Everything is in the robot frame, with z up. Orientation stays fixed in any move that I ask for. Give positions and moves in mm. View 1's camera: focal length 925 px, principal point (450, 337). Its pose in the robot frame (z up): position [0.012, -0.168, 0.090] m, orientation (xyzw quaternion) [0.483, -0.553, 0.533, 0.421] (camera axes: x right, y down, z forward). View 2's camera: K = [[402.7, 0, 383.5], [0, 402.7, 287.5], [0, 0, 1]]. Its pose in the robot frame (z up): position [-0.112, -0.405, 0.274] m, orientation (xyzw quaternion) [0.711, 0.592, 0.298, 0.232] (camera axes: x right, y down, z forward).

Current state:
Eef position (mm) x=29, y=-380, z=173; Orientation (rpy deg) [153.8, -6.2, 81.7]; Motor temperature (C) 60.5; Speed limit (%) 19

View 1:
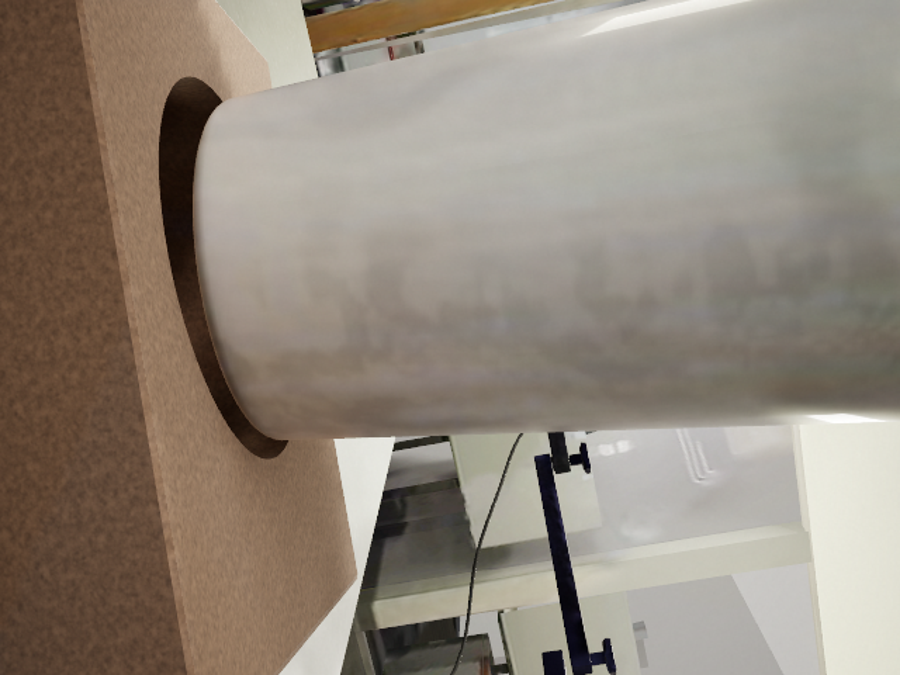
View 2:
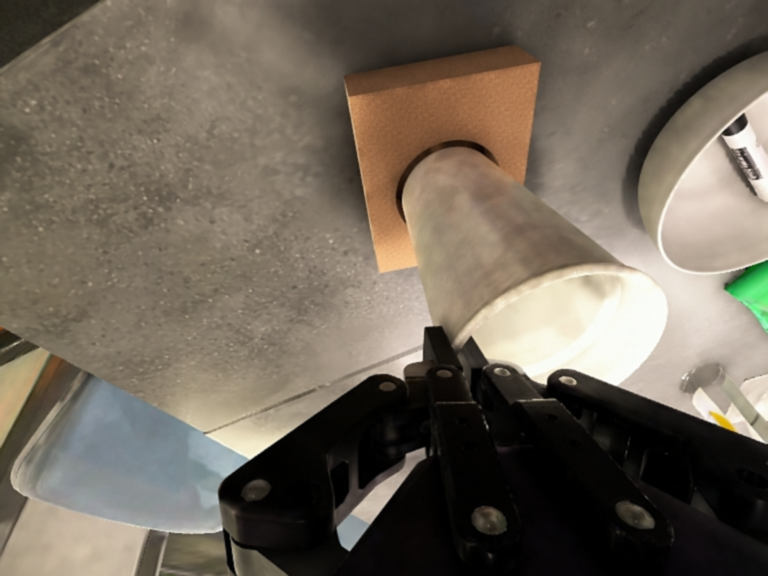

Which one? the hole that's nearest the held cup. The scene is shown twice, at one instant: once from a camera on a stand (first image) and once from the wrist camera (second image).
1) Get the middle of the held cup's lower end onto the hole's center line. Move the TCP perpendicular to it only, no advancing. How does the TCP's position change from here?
x=1, y=1, z=0
